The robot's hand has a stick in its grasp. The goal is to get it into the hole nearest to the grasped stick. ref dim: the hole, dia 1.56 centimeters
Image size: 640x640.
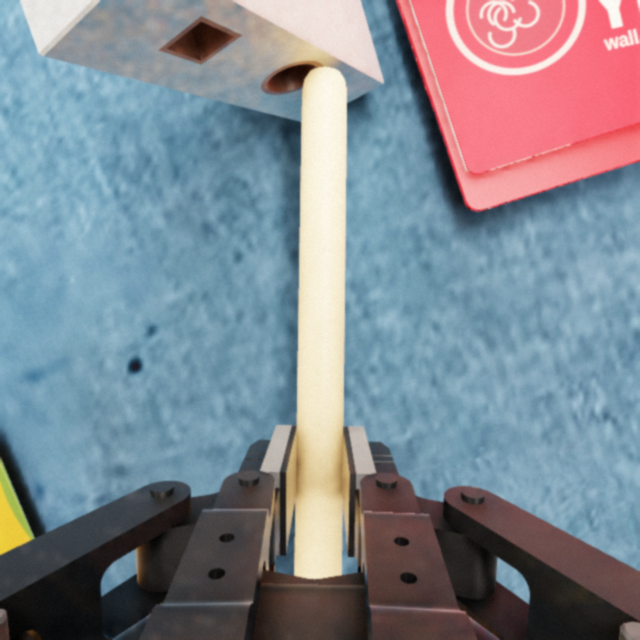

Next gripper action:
Swing the stick's rear end 18° to the right, pivoting on its leading end. Move the stick 9.8 mm to the left. Then slide it straight in.
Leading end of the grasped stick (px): (324, 69)
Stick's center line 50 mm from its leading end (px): (322, 242)
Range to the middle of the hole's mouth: 15.6 cm
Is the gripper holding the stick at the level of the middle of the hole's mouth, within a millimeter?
Yes
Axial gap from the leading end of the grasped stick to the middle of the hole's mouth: 0.8 mm
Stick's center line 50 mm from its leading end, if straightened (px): (374, 234)
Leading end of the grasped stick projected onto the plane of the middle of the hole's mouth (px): (323, 66)
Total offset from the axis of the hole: 9.8 mm
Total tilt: 18°
